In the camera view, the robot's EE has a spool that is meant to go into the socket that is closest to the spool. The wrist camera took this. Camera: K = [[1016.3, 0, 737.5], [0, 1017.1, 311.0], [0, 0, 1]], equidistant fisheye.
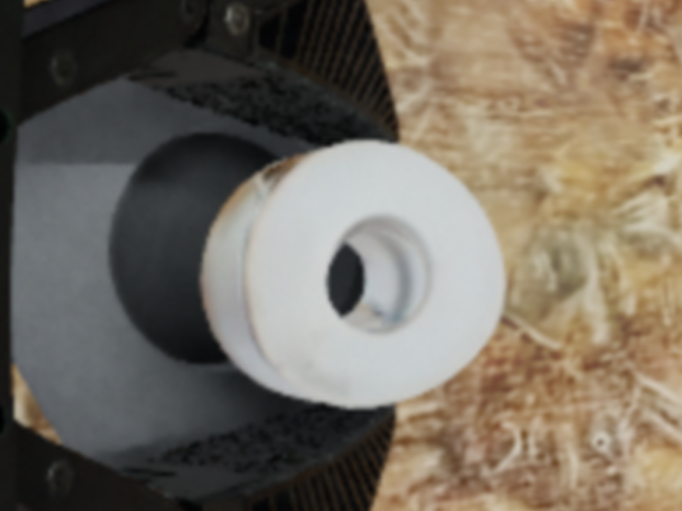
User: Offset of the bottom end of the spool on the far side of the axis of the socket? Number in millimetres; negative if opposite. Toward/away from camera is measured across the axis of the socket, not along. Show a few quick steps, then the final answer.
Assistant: Leading end at (325, 280), socket at (237, 250)
Gap along the axis ≈ 4.0 mm
Pushed straight in, it lands at (318, 280)
Its miss has a component of 81.3 px to the far side
Scale that way ≈ 4.42 px/mm
Offset = 81.3 / 4.42 = 18.4 mm
Answer: 18.4

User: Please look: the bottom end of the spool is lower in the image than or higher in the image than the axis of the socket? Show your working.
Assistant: Leading end at (325, 280), socket at (237, 250)
Gap along the axis ≈ 4.0 mm
Pushed straight in, it lands at (318, 280)
Its miss has a component of 31.0 px toward the bottom of the picture
Scale that way ≈ 4.79 px/mm
Offset = 31.0 / 4.79 = 6.5 mm
Answer: Lower

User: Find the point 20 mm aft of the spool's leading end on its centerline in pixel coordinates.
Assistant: (359, 280)

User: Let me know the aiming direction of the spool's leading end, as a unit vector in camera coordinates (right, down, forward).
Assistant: [-0.68, -0.03, 0.73]

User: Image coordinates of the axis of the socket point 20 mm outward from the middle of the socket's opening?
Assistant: (263, 248)

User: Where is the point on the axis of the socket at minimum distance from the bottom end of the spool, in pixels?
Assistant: (242, 250)
